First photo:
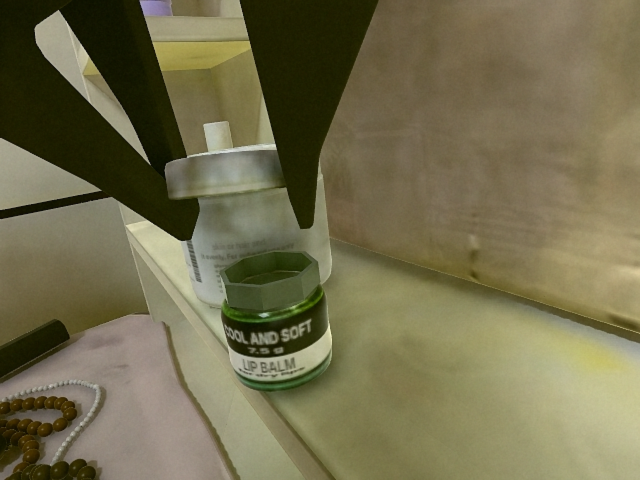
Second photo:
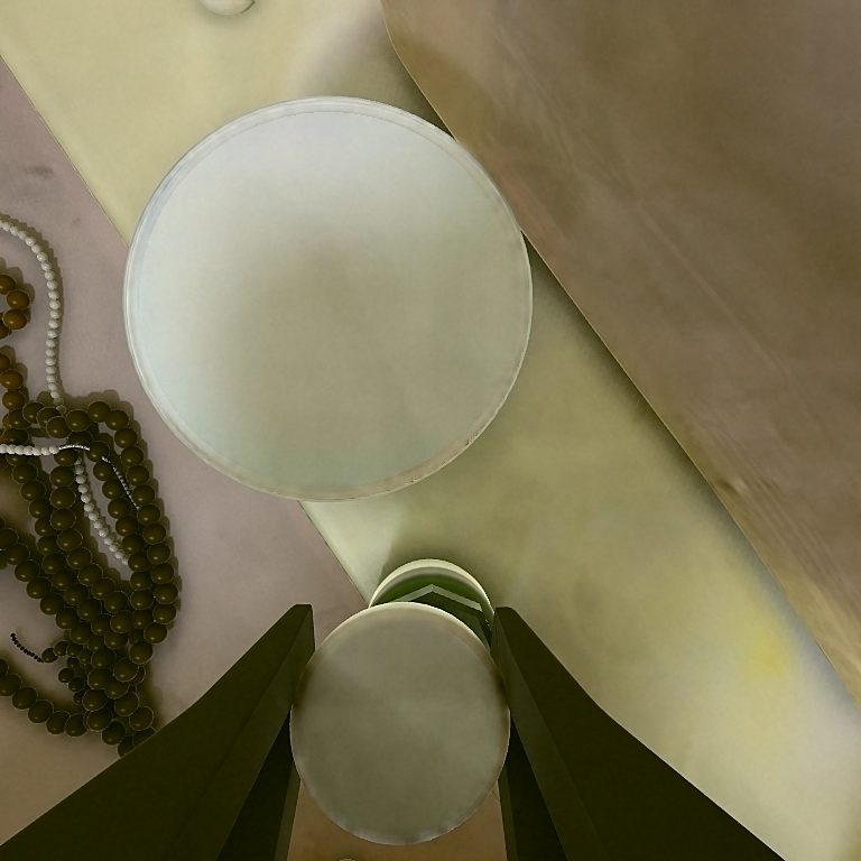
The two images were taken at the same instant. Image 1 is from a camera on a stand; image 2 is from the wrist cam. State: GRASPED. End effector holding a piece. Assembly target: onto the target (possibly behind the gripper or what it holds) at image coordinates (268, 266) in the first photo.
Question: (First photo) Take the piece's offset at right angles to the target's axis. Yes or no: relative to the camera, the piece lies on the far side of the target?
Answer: Yes
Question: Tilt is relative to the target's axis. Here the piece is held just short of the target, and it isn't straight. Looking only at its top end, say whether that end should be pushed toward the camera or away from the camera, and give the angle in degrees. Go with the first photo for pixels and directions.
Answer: Toward the camera, 9°
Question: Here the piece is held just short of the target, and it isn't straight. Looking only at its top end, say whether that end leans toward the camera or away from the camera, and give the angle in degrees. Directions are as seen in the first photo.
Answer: Away from the camera, 9°
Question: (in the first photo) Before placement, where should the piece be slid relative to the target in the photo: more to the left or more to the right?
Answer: It should be slid more to the right.
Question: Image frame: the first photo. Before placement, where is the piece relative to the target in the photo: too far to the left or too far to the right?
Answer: It's too far to the left.
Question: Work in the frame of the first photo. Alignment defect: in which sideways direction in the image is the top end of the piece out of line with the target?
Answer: Right
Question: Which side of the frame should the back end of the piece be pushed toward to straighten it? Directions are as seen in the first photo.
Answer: Left
